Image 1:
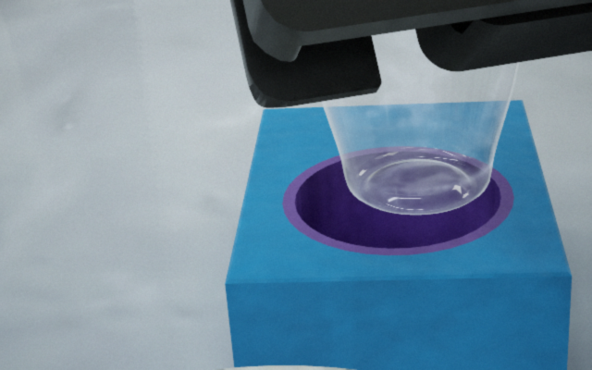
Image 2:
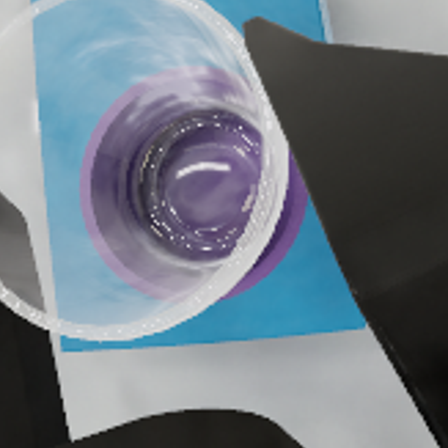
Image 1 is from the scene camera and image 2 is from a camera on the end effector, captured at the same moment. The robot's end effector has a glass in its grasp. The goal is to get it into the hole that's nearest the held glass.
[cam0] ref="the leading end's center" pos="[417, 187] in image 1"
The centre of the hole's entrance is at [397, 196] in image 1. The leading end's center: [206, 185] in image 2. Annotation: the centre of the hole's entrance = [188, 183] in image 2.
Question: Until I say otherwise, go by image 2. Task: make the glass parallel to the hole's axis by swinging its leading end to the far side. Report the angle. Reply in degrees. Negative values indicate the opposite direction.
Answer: 0.5
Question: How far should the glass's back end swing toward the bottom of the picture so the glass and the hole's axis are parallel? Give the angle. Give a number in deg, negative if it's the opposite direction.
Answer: 0.6
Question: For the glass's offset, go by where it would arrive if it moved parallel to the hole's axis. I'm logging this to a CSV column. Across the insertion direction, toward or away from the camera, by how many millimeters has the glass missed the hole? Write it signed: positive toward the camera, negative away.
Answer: 5
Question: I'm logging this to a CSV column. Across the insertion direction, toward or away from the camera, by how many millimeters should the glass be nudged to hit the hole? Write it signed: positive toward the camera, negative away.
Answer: -5
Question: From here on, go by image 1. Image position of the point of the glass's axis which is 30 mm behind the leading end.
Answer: [415, 68]
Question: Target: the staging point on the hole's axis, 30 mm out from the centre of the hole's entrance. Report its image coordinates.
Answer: [393, 79]
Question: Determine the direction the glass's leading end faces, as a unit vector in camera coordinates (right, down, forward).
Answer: [0.07, 0.89, 0.45]
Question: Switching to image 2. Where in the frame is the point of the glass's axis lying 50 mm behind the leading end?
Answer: [115, 158]
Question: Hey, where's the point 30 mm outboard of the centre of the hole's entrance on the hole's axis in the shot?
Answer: [140, 171]
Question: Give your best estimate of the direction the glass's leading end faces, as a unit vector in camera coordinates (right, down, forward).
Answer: [0.33, 0.08, 0.94]
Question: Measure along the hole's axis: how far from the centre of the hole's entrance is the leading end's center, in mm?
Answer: 3 mm
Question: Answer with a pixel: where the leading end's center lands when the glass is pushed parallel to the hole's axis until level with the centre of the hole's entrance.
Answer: [209, 186]
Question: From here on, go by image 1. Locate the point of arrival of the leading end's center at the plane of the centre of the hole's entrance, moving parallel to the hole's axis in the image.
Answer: [418, 198]
